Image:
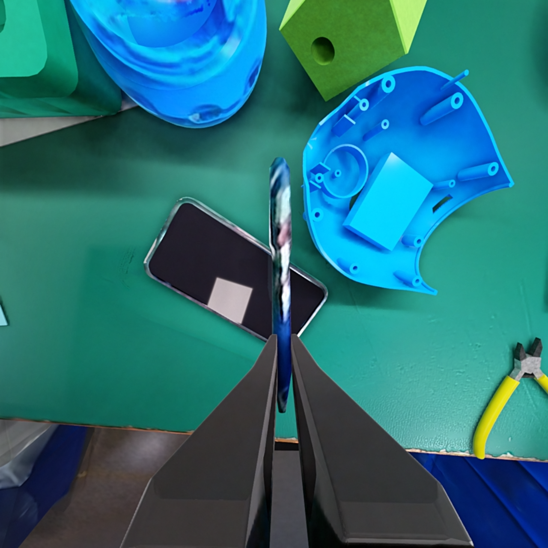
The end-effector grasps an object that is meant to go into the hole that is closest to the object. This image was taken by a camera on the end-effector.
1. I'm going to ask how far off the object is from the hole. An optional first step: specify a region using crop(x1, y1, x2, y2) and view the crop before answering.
crop(170, 0, 510, 340)
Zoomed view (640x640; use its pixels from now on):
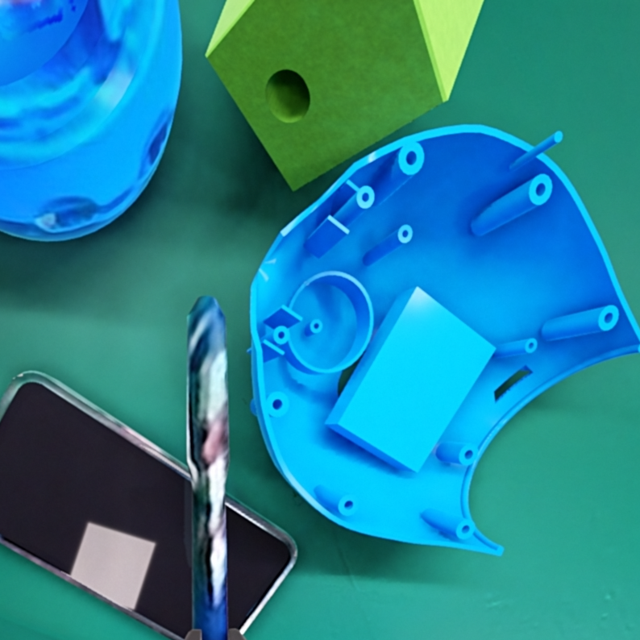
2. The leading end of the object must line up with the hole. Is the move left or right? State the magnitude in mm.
1 mm right
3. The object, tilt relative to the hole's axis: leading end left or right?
left
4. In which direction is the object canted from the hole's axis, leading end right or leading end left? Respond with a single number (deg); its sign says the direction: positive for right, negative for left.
-21
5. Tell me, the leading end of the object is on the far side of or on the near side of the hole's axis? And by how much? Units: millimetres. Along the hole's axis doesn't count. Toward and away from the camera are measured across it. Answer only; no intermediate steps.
2 mm to the near side
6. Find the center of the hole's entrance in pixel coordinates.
(287, 97)
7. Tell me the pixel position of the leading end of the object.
(206, 300)
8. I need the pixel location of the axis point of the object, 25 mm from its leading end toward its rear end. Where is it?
(207, 379)
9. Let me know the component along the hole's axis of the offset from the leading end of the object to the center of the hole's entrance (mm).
74
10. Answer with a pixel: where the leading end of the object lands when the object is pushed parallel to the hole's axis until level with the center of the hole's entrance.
(286, 87)
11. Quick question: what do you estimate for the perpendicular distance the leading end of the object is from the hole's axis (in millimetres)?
3
